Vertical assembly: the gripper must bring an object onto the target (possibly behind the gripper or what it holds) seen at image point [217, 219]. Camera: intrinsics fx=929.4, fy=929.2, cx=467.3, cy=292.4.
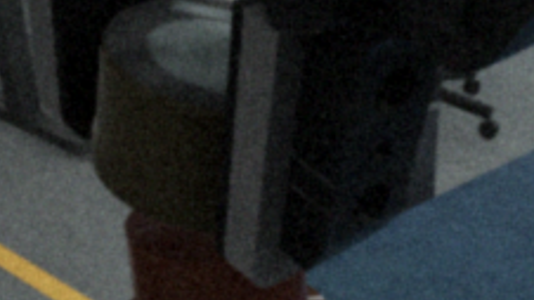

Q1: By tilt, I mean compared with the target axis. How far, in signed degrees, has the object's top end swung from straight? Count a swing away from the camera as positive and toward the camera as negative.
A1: -12°
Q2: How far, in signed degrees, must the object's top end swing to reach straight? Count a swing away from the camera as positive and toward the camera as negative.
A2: +12°
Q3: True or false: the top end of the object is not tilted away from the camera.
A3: True
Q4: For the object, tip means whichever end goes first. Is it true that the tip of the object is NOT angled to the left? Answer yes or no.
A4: no
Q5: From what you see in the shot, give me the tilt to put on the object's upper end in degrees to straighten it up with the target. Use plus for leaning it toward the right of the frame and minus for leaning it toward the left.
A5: -9°
